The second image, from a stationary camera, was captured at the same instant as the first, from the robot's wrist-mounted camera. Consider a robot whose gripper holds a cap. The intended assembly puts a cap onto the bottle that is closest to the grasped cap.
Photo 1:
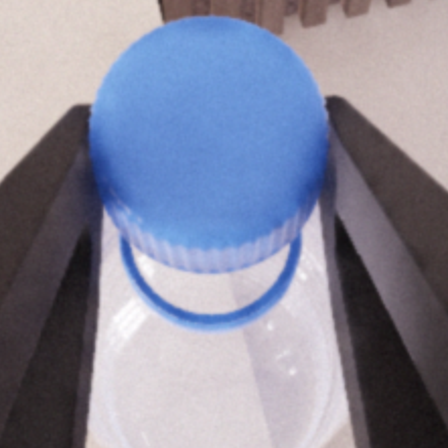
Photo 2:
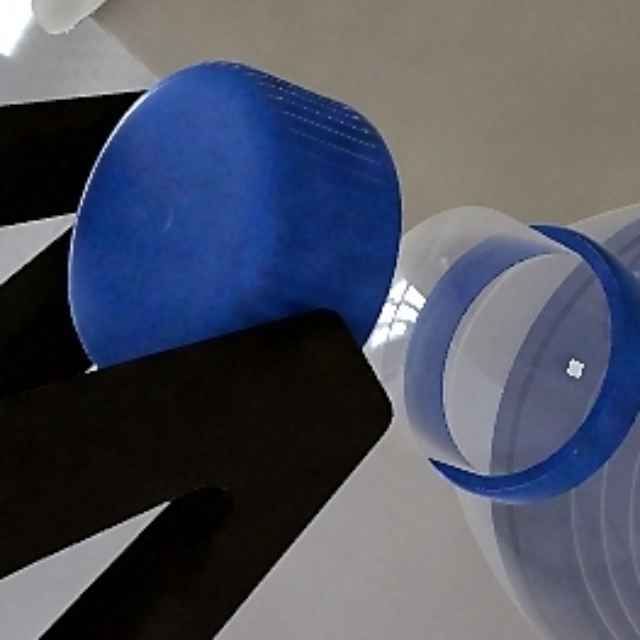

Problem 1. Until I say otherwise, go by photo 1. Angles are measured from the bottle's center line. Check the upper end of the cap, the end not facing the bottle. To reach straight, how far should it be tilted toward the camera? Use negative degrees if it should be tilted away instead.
-3.9°
